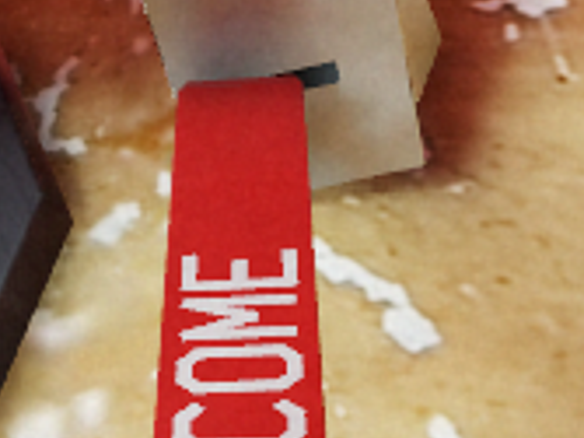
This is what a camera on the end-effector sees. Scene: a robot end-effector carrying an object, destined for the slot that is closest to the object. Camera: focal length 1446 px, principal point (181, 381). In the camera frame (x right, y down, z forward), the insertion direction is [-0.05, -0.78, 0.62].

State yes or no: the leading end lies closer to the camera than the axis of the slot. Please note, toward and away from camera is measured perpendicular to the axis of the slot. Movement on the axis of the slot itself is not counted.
Yes
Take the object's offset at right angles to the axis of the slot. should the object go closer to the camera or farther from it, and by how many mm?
farther from the camera, 2 mm
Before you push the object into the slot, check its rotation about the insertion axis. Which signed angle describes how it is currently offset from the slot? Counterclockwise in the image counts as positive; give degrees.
-9°
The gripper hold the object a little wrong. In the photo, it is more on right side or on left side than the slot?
Left side
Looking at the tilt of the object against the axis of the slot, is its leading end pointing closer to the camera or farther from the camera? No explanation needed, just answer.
Farther
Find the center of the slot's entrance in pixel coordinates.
(275, 85)
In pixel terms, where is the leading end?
(240, 82)
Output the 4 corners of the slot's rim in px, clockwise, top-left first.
(209, 89), (336, 60), (340, 82), (215, 110)
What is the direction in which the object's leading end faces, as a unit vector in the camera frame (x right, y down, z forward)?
[0.03, -0.64, 0.77]
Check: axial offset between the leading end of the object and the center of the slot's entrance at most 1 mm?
Yes
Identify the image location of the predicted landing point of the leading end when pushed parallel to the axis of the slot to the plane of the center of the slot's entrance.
(240, 79)
